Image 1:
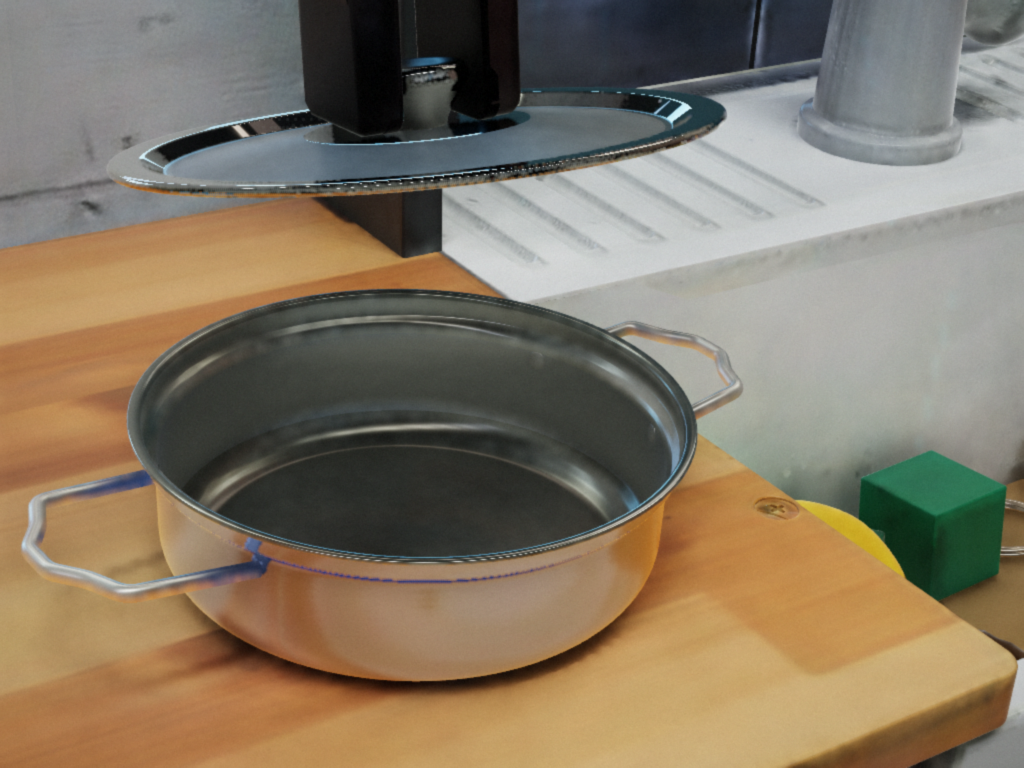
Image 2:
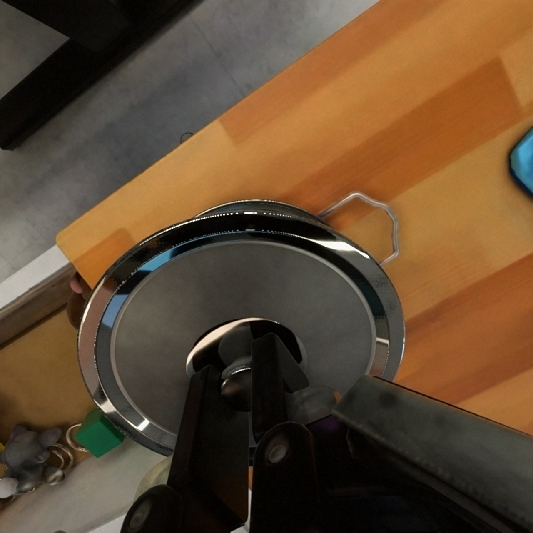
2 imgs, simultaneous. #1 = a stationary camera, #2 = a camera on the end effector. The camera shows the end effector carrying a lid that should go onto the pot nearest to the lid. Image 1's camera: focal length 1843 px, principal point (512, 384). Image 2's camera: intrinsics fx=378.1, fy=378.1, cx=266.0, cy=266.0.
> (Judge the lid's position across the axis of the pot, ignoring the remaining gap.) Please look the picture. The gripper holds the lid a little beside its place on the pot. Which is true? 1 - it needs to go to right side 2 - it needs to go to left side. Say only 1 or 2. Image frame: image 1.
1

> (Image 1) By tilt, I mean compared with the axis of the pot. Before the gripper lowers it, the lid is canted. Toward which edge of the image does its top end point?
Left

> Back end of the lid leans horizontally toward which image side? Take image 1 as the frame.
Left

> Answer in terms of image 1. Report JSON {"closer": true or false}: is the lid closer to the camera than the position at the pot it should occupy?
{"closer": true}

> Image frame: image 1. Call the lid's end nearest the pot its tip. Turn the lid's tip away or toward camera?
away
